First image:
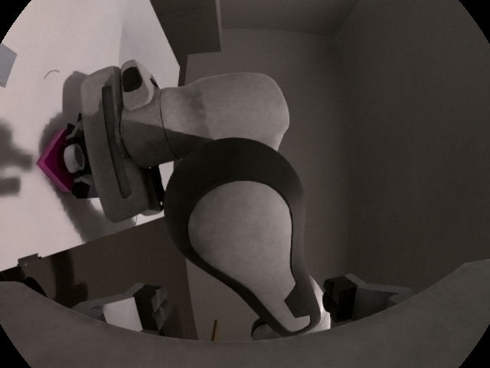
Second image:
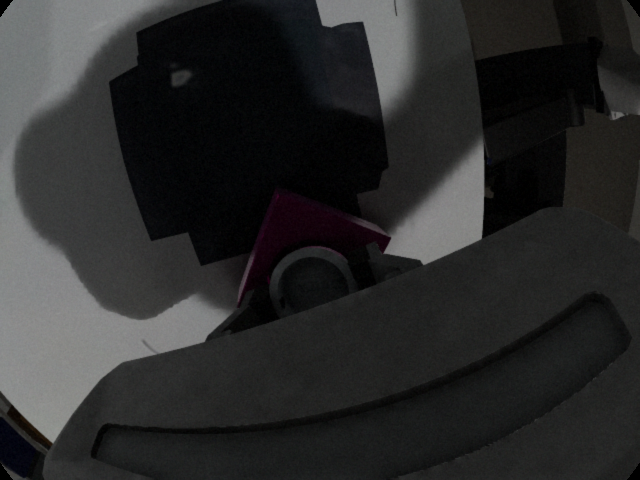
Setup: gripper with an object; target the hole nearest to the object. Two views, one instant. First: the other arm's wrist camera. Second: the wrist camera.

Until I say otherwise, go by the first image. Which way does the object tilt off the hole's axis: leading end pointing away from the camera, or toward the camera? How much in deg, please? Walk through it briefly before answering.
Leading end at (68, 160)
10 mm back along its center line: (74, 158)
If it were straight, that would be at (73, 159)
The difference has a component of 2.0 px away from the camera
At about 0.47 px/mm, that's 2.0 / 0.47 = 4.3 mm
Its tail end leans asin(4.3 / 10) = 25° that way, so its leading end points toward the camera
Final answer: Toward, 25 degrees
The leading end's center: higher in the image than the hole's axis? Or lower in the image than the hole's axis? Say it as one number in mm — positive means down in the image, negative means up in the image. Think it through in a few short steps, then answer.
Leading end at (68, 160), hole at (66, 158)
Gap along the axis ≈ 7.6 mm
Pushed straight in, it lands at (66, 160)
Its miss has a component of 2.7 px down in the image
Scale that way ≈ 0.69 px/mm
Offset = 2.7 / 0.69 = 3.9 mm
Final answer: 3.9
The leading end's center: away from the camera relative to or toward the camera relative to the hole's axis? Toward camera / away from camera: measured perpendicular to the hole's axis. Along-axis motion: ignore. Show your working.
The first image: leading end at (68, 160), hole at (66, 158)
The second image: leading end at (319, 284), hole at (308, 277)
Let g be the gap along the axis, d the offset away from the first image's camera, and s the offset downward in the first image
s ≈ 3.9 mm
In the first image it looks 3.4 mm out along the axis: 0.64 g + 0.77 d - 0.01 s = 3.4
In the second image it looks 4.8 mm out along the axis: 0.51 g - 0.85 d - 0.15 s = 4.8
Solving: g = 7.5 mm, d = -1.8 mm
Final answer: Toward
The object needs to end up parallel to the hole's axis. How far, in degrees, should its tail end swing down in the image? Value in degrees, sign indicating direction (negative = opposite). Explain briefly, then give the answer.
Leading end at (68, 160)
10 mm back along its center line: (74, 158)
If it were straight, that would be at (73, 159)
The difference has a component of 1.1 px up in the image
At about 0.7 px/mm, that's 1.1 / 0.7 = 1.6 mm
Its tail end leans asin(1.6 / 10) = 9° that way, so its leading end points down in the image
Final answer: 9
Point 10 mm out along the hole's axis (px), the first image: (70, 157)
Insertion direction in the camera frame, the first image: [-1.00, 0.03, -0.03]
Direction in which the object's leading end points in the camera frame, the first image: [-0.87, 0.27, -0.41]
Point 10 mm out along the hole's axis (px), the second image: (311, 287)
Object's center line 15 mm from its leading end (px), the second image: (314, 291)
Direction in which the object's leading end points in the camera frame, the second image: [0.15, -0.05, 0.99]
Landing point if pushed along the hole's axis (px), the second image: (316, 277)
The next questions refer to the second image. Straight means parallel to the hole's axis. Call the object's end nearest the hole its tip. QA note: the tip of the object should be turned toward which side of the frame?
Left
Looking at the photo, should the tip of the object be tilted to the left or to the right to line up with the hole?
To the left.
